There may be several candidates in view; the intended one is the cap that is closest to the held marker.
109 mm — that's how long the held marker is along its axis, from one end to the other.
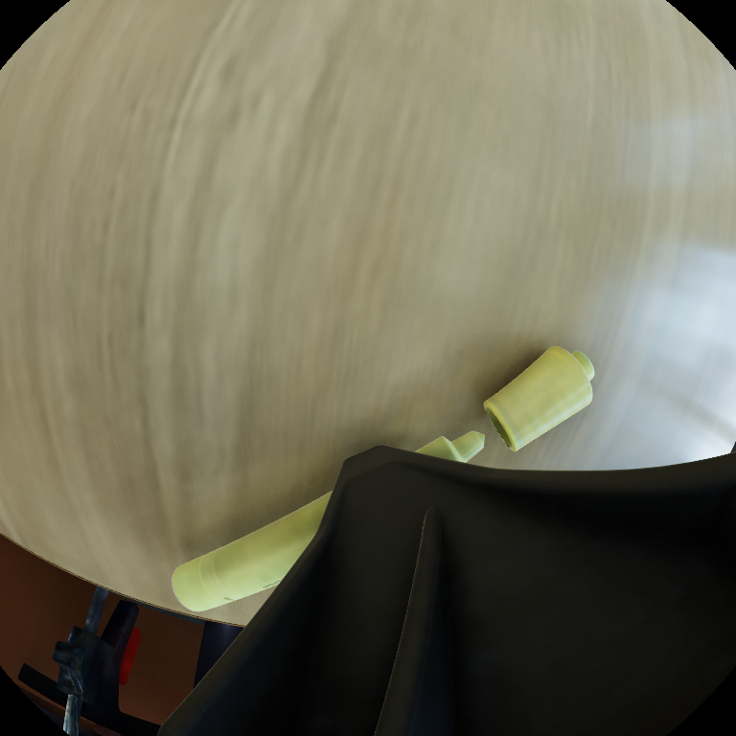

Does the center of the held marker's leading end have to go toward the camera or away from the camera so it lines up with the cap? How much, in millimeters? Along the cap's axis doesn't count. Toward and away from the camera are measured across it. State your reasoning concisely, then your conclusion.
Leading end at (484, 434), cap at (499, 427)
Gap along the axis ≈ 4.5 mm
Pushed straight in, it lands at (499, 424)
Its miss has a component of 2.0 px toward the camera
Scale that way ≈ 0.56 px/mm
Offset = 2.0 / 0.56 = 3.6 mm
=> 3.6 mm away

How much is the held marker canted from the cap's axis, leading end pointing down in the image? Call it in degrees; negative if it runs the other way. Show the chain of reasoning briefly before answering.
Leading end at (484, 434)
50 mm back along its center line: (321, 531)
If it were straight, that would be at (320, 527)
The difference has a component of 4.2 px down in the image
At about 3.6 px/mm, that's 4.2 / 3.6 = 1.2 mm
Its rear end leans asin(1.2 / 50) = 1° that way, so its leading end points up in the image
=> -1
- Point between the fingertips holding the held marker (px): (383, 474)
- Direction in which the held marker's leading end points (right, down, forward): [0.83, -0.56, -0.08]
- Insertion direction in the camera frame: [0.83, -0.54, -0.10]
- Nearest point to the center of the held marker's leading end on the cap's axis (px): (484, 437)
